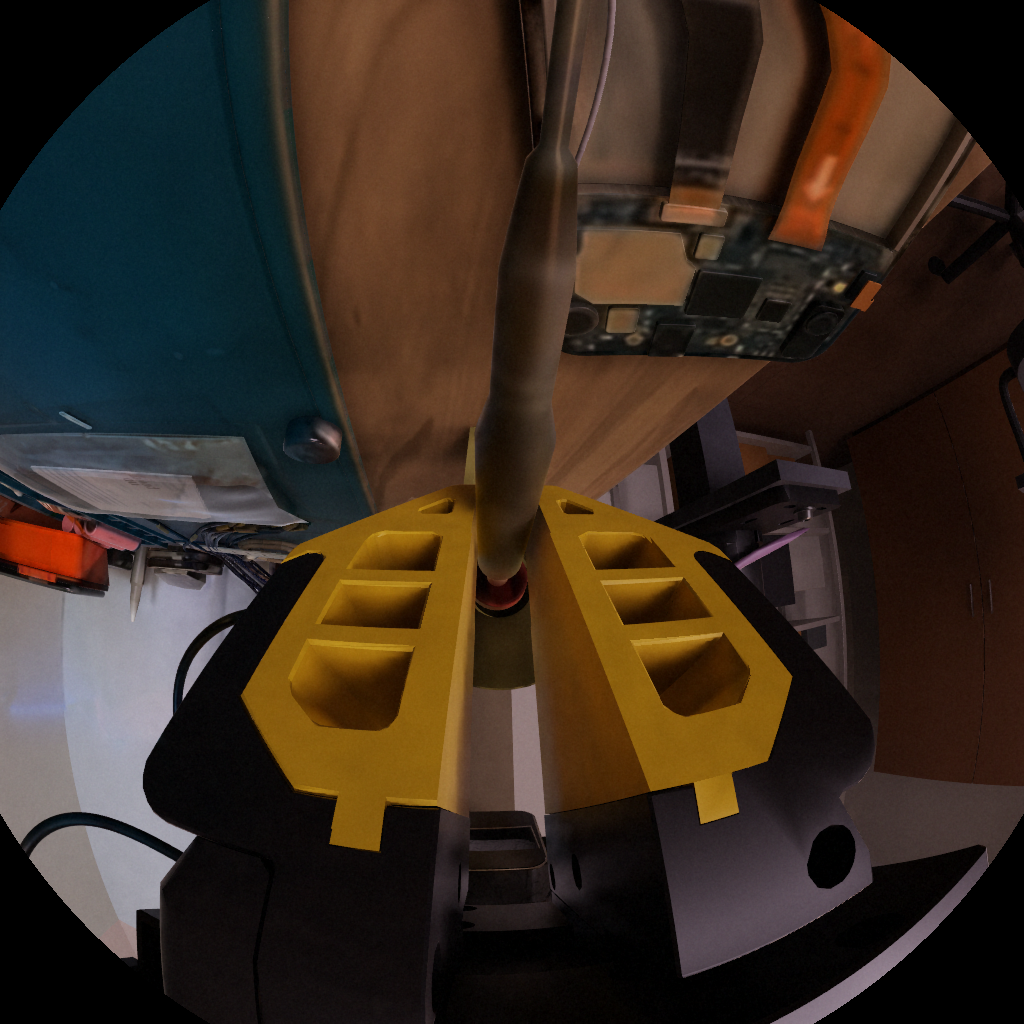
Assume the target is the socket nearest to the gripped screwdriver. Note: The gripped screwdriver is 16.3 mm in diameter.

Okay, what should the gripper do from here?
Tilt the gripped screwdriver's rear end 5 degrees to the left and 10 degrees toward the bottom of the picture, pivoting on its leading end. Then push it straight in.
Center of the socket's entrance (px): [498, 582]
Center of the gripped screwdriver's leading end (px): [496, 582]
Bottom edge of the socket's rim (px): [498, 617]
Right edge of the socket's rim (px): [533, 582]
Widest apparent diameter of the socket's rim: 69 px
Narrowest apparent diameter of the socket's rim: 68 px
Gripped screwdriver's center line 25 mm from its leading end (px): [500, 553]
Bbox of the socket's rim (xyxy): [464, 549, 533, 617]
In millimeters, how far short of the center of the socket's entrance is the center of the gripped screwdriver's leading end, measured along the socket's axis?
Unclear when looking along the axis: probably 0 to 13 mm. A side view would help.
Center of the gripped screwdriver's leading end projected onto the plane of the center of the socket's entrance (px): [497, 583]
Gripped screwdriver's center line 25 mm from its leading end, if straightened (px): [489, 571]
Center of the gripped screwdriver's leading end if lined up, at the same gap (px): [498, 581]
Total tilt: 11 degrees
